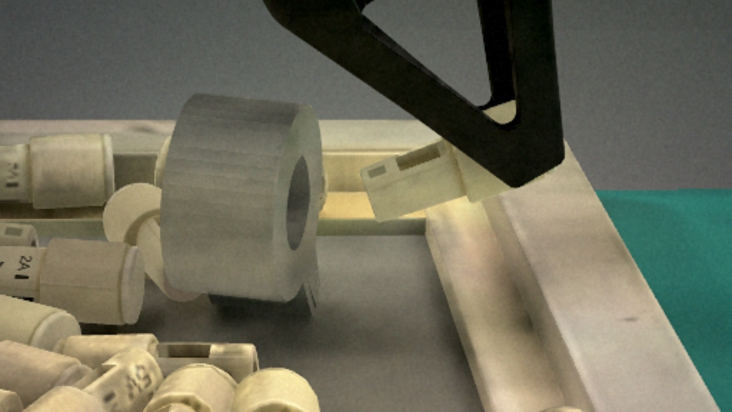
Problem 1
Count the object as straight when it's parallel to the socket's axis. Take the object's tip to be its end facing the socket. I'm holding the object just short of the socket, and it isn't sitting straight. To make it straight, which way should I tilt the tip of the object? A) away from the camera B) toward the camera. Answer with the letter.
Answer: A
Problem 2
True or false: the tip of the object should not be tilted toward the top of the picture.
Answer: False
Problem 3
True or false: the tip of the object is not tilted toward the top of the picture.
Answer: True
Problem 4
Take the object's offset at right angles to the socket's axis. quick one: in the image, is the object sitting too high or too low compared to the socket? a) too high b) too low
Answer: a
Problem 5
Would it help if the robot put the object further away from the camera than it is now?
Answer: No
